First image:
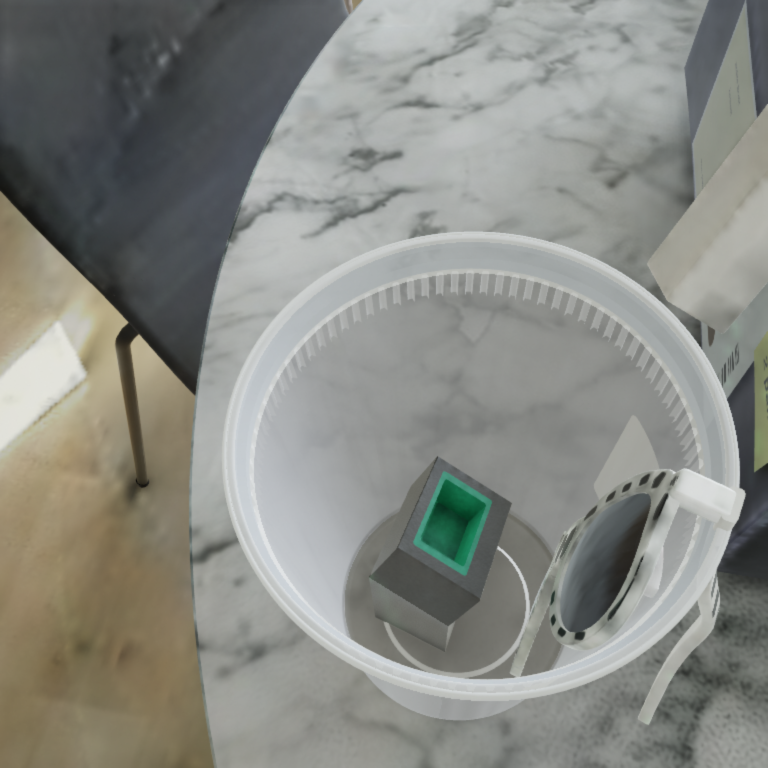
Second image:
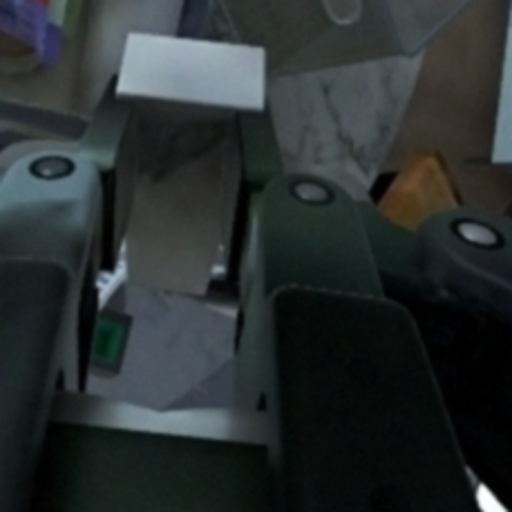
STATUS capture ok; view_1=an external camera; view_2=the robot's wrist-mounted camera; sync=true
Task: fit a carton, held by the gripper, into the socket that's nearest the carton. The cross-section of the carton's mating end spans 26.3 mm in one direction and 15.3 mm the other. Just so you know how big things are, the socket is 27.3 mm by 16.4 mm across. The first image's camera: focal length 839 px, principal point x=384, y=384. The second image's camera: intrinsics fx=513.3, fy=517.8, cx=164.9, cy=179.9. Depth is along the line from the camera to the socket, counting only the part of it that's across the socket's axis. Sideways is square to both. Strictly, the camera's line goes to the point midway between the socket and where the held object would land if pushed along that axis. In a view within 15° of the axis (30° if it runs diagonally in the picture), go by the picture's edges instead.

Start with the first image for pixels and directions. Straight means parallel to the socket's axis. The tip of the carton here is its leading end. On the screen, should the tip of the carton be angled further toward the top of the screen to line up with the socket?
Yes

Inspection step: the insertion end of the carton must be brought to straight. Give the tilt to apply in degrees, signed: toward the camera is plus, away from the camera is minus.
-18°
